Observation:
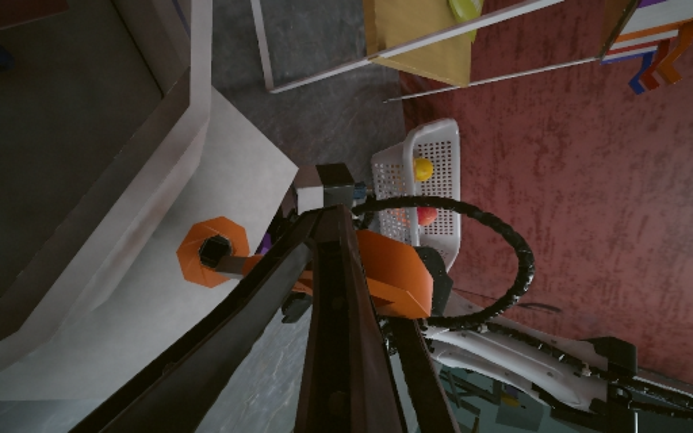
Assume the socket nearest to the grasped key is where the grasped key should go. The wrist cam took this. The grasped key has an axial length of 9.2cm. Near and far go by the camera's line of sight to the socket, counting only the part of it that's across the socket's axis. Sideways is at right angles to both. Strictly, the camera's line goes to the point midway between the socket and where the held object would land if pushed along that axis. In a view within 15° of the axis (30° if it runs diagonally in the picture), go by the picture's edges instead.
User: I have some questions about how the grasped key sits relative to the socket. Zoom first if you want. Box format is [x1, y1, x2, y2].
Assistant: [160, 180, 300, 320]
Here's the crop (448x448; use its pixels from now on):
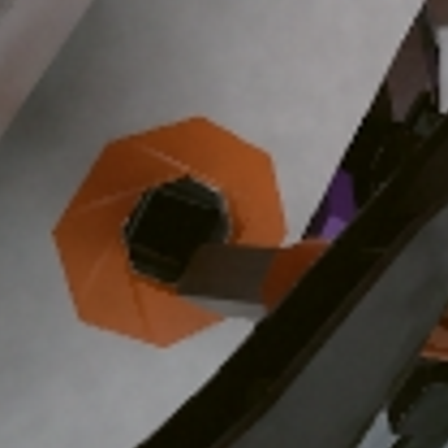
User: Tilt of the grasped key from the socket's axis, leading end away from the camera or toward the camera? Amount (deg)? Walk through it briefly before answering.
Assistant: Leading end at [199, 278]
10 mm back along its center line: [243, 282]
If it were straight, that would be at [234, 294]
The difference has a component of 2.7 px away from the camera
At about 6.37 px/mm, that's 2.7 / 6.37 = 0.4 mm
Its back end leans asin(0.4 / 10) = 2° that way, so its leading end points toward the camera
Answer: toward, 2 deg
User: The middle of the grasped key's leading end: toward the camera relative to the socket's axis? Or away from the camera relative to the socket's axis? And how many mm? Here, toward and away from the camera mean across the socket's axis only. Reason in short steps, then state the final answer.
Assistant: Leading end at [199, 278], socket at [182, 231]
Gap along the axis ≈ 5.2 mm
Pushed straight in, it lands at [182, 271]
Its miss has a component of 19.2 px away from the camera
Scale that way ≈ 6.31 px/mm
Offset = 19.2 / 6.31 = 3.0 mm
Answer: away, 3.0 mm
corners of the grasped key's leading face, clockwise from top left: [191, 247], [228, 266], [207, 309], [168, 292]
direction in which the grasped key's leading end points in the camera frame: [-0.85, 0.05, 0.52]
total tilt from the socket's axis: 11 deg
